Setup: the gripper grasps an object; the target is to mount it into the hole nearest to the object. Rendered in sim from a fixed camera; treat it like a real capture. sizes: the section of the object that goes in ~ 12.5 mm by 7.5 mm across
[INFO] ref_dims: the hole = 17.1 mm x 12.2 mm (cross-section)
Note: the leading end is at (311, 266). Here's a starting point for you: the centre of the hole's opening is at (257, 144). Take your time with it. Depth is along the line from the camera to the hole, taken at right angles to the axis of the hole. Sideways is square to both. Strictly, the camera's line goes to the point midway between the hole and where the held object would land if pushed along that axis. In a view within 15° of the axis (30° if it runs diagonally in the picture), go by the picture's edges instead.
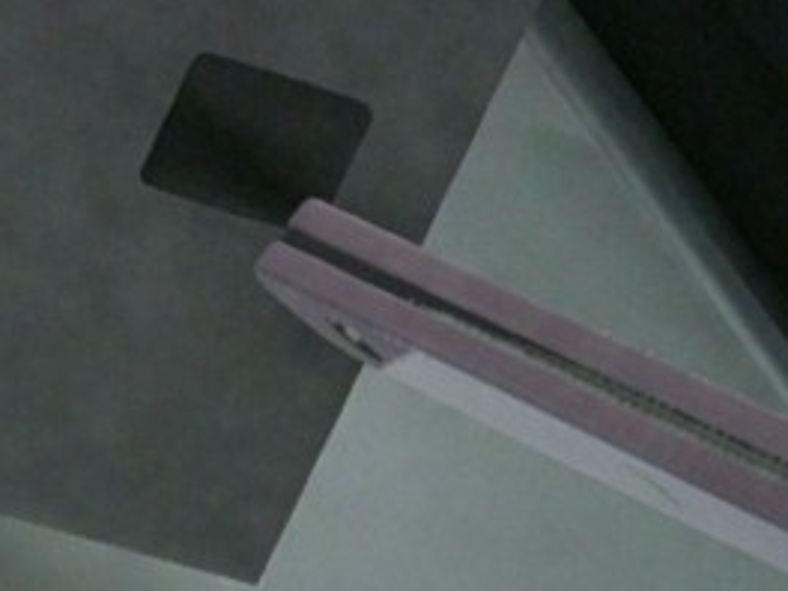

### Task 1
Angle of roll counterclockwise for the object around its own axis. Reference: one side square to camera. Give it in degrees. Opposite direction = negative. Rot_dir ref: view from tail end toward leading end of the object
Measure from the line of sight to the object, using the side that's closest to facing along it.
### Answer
-13
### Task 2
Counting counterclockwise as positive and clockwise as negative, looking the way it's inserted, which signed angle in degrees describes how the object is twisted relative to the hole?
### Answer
-21°
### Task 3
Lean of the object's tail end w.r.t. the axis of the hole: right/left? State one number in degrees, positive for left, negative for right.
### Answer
-11
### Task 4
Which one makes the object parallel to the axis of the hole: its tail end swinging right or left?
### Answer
Left
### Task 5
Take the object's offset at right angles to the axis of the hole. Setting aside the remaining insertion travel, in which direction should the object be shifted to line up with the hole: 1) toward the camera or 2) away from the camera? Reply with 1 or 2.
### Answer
1
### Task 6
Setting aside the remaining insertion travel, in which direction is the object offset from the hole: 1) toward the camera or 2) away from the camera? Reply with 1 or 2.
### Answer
2
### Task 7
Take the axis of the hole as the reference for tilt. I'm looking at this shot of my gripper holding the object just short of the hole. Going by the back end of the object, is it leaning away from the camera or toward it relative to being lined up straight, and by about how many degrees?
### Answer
Toward the camera, 5°
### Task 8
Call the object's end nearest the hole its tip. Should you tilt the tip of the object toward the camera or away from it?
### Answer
toward
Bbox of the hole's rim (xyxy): [133, 47, 379, 239]
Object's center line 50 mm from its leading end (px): (629, 423)
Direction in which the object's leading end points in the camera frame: [-0.48, -0.20, 0.85]
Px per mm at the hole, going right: 12.7
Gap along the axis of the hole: 15.9 mm
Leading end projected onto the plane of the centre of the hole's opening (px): (236, 183)
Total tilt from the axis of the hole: 12°
